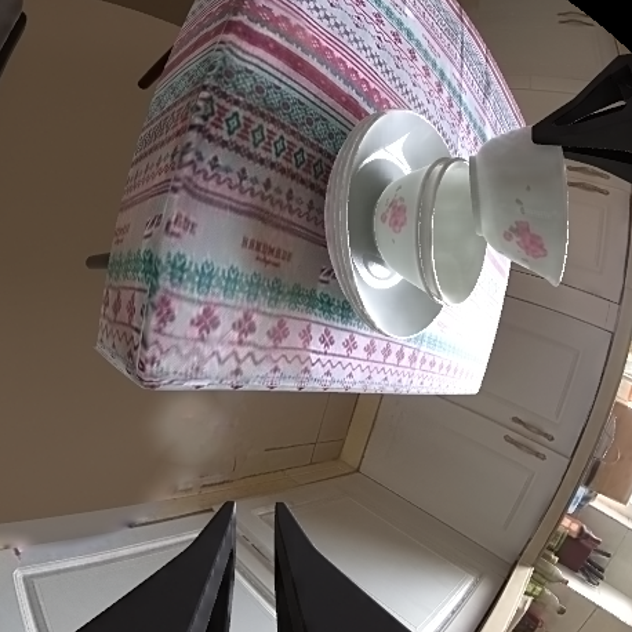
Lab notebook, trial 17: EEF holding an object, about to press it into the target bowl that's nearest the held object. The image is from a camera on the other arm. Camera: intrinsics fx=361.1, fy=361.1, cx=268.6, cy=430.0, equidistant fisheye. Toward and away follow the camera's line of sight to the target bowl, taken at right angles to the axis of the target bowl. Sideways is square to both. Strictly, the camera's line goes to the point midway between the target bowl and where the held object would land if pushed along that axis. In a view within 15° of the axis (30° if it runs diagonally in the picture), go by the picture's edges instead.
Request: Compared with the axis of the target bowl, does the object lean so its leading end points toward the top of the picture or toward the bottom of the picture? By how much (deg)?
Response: 4.4° down
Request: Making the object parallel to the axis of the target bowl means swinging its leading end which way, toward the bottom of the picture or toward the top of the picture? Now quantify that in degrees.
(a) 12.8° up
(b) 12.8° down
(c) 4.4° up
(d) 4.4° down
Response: c
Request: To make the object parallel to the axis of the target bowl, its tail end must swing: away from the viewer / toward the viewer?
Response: toward
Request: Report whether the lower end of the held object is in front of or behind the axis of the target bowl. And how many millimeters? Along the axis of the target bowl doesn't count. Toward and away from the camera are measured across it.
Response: Hard to tell from this view: somewhere between 14.0 mm in front and 3.0 mm in front. A closer look or another angle would help.
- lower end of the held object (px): (474, 195)
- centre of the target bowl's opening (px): (464, 234)
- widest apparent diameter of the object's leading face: 80 px
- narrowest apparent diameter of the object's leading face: 7 px
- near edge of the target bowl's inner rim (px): (432, 234)
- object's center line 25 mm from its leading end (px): (512, 197)
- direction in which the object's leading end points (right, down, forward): [-0.79, -0.21, 0.57]
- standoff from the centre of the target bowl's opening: 11.3 mm
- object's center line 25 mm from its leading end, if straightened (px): (511, 199)
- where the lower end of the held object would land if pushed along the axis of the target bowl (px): (459, 193)
